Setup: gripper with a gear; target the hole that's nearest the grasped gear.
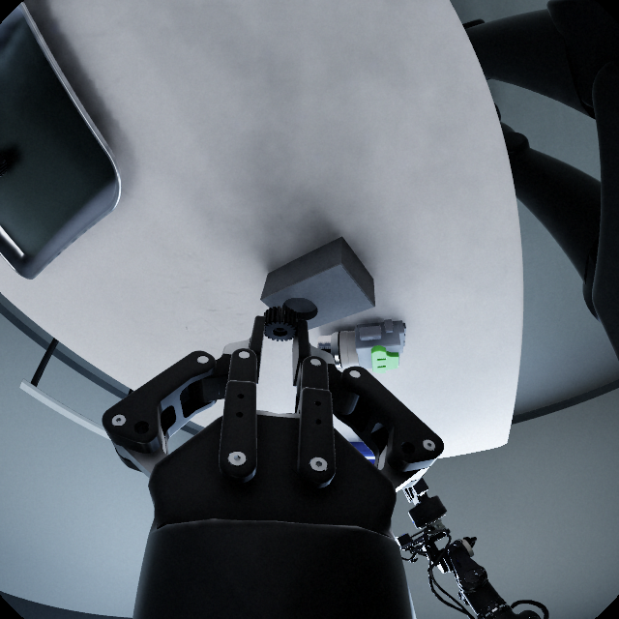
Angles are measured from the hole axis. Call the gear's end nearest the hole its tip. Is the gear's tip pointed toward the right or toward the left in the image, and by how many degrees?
Toward the left, 6°
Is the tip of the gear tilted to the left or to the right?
The tip is tilted to the left.
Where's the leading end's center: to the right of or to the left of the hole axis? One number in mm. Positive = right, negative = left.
-10.9
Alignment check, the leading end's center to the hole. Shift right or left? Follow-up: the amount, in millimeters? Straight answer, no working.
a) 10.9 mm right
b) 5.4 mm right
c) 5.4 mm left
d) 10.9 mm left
a
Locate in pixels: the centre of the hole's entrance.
[299, 309]
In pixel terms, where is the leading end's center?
[281, 316]
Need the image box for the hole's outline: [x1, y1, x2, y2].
[282, 297, 317, 320]
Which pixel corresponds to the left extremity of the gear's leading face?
[263, 314]
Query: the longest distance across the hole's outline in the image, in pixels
36
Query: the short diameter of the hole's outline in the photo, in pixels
23
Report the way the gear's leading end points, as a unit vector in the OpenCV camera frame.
[0.01, -0.78, 0.63]
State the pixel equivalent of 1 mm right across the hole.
1.5
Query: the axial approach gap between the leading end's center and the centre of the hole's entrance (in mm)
10.4
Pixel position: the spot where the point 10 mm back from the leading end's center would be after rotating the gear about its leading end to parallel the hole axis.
[278, 329]
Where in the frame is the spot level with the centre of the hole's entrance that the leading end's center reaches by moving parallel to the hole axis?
[283, 303]
